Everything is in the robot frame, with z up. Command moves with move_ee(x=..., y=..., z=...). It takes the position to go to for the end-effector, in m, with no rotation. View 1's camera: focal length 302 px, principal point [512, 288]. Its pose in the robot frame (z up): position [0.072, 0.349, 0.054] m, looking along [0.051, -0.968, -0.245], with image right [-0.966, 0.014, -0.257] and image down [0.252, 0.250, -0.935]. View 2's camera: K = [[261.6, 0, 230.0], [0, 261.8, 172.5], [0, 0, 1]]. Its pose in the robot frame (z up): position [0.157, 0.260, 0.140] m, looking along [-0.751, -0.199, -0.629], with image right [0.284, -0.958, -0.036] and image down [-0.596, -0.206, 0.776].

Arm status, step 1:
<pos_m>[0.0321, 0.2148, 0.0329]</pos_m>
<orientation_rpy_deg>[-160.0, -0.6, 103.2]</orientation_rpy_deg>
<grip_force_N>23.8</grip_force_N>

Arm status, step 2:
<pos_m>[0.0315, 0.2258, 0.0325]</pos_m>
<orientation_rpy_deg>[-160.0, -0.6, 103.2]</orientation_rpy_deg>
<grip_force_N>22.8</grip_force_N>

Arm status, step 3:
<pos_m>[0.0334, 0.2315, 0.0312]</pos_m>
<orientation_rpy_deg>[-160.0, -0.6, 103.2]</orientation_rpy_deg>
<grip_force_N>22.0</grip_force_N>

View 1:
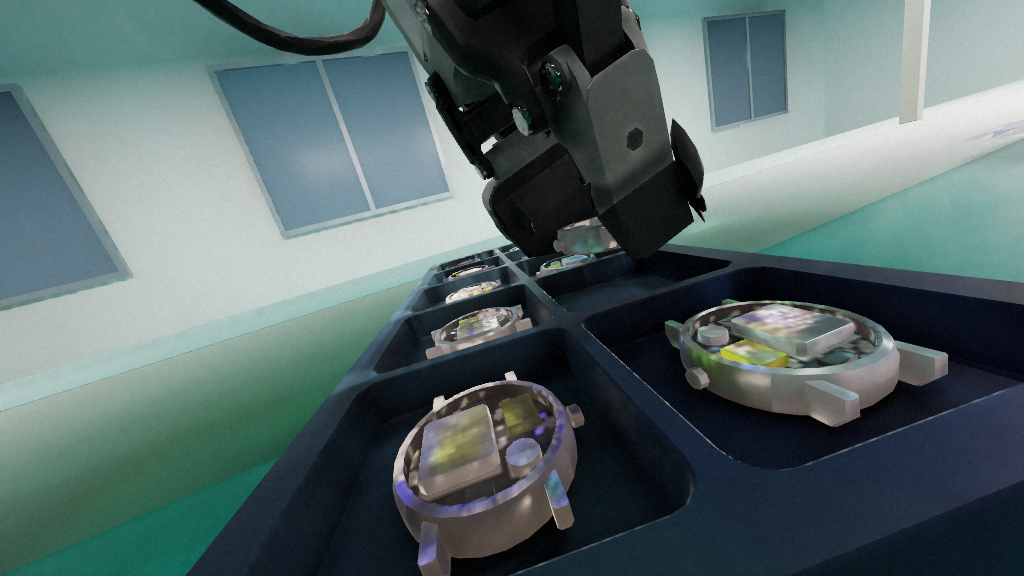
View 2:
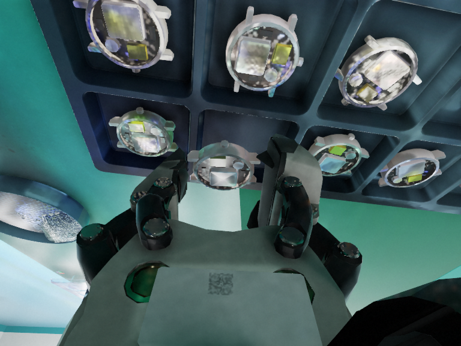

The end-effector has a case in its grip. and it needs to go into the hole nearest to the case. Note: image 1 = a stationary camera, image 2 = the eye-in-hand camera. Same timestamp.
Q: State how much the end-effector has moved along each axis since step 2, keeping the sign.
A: [0.0019, 0.0057, -0.0013]
